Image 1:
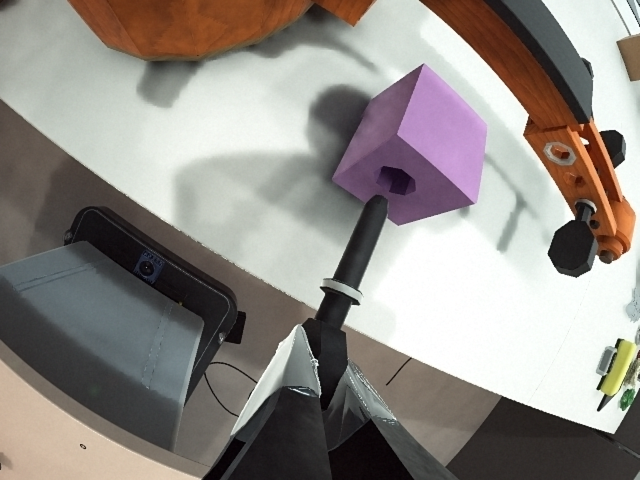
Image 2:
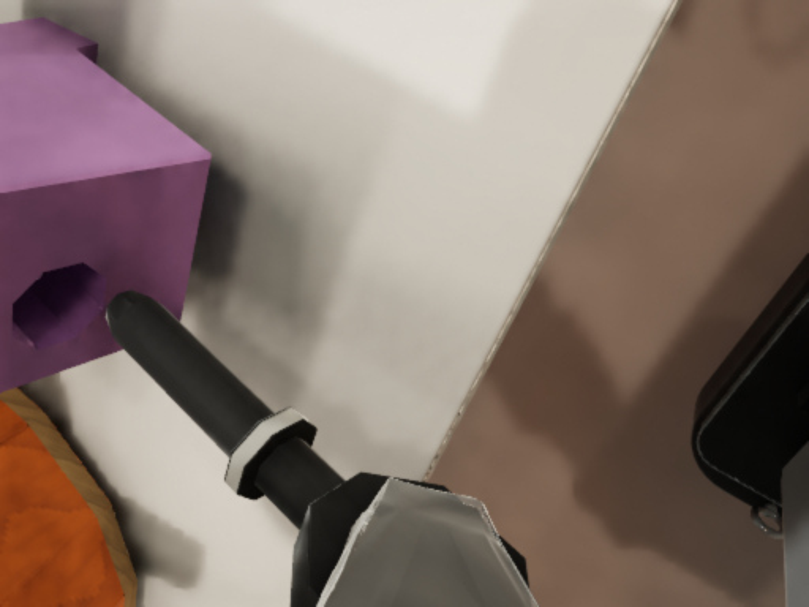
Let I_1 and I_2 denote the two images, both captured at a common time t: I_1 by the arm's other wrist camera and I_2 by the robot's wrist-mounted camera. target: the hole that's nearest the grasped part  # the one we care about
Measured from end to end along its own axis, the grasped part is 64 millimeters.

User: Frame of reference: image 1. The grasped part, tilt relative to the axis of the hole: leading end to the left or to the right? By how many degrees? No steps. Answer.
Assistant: 0°

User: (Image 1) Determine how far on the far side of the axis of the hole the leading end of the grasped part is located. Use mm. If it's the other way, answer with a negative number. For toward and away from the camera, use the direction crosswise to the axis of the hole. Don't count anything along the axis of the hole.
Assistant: 6.0

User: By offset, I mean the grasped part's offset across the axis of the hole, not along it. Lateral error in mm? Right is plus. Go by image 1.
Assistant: -2.0 mm

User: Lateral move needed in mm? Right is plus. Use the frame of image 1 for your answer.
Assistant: 2.0 mm

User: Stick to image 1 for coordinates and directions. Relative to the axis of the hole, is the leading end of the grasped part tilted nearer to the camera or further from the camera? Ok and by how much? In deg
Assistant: 0°
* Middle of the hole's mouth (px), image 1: (394, 181)
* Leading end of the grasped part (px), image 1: (380, 198)
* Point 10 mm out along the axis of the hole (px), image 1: (384, 209)
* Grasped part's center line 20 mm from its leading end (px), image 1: (356, 257)
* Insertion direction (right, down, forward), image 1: [0.41, -0.86, 0.30]
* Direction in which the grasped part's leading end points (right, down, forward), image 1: [0.41, -0.86, 0.31]
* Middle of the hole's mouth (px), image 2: (60, 306)
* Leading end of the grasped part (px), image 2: (121, 304)
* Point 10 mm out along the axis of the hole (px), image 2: (104, 352)
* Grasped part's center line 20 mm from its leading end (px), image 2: (215, 398)
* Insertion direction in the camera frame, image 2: [-0.72, -0.56, 0.41]
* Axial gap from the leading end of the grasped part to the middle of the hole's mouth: 3.8 mm
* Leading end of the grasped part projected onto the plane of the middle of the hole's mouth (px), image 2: (105, 288)
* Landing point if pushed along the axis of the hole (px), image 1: (384, 189)
